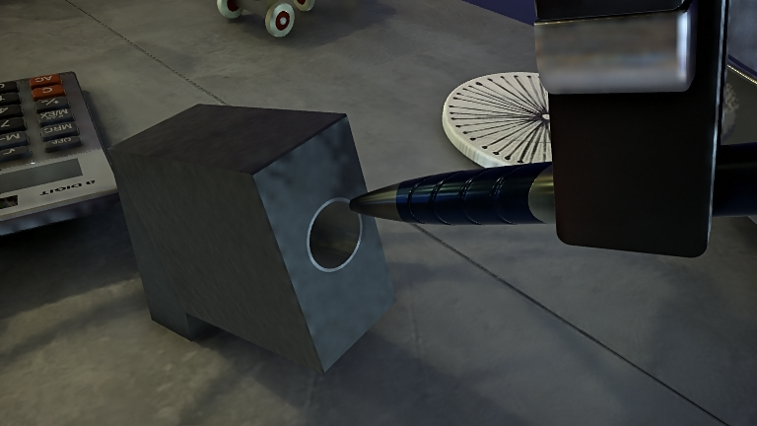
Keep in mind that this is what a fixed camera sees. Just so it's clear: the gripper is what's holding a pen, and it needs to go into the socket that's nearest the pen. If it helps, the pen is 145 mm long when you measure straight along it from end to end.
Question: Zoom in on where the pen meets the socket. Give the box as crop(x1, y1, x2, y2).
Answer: crop(230, 40, 520, 330)
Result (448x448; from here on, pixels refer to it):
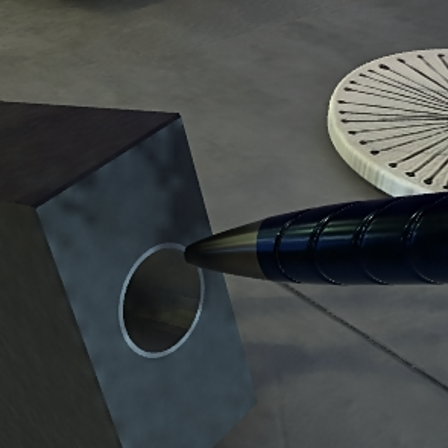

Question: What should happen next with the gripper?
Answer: Swing the pen's back end 12 degrees toward the bottom of the picture and 3 degrees toward the viewer, pivoting on its leading end. Move the pen 7 mm toward the bottom of the picture and 5 mm away from the viewer. Then guide it straight in.
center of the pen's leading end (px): (190, 254)
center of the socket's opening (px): (163, 300)
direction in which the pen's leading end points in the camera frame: [-0.82, 0.05, 0.58]
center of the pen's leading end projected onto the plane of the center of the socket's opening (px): (150, 247)
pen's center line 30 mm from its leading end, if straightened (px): (371, 290)
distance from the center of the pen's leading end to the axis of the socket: 9 mm
